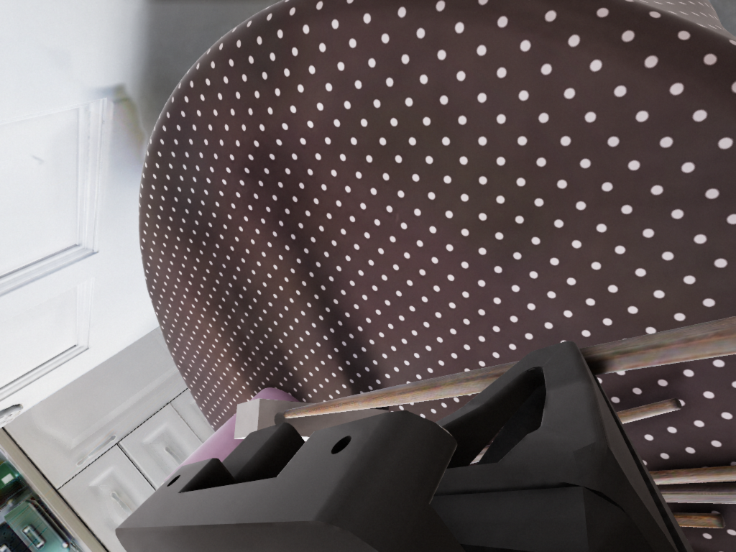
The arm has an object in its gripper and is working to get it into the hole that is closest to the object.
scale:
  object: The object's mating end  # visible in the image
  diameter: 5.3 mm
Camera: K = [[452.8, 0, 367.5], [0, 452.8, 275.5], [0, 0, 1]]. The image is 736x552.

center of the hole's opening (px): (281, 419)
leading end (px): (286, 414)
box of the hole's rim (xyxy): [274, 411, 288, 427]
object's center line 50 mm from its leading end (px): (329, 406)
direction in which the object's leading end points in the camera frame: [-0.58, 0.31, 0.76]
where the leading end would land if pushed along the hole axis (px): (283, 414)

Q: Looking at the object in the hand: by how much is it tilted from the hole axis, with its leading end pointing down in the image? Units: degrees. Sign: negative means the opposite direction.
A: -1

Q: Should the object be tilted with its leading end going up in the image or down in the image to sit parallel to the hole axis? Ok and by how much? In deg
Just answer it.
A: down, 1°

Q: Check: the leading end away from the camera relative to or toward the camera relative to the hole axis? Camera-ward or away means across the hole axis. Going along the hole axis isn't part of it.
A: away

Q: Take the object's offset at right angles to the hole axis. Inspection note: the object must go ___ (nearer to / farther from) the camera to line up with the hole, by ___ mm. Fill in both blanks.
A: Nearer to, 2 mm

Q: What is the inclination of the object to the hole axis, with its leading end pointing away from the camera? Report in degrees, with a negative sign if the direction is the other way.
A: 4

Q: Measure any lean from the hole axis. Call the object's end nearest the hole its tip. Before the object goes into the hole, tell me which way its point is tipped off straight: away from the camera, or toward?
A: Away
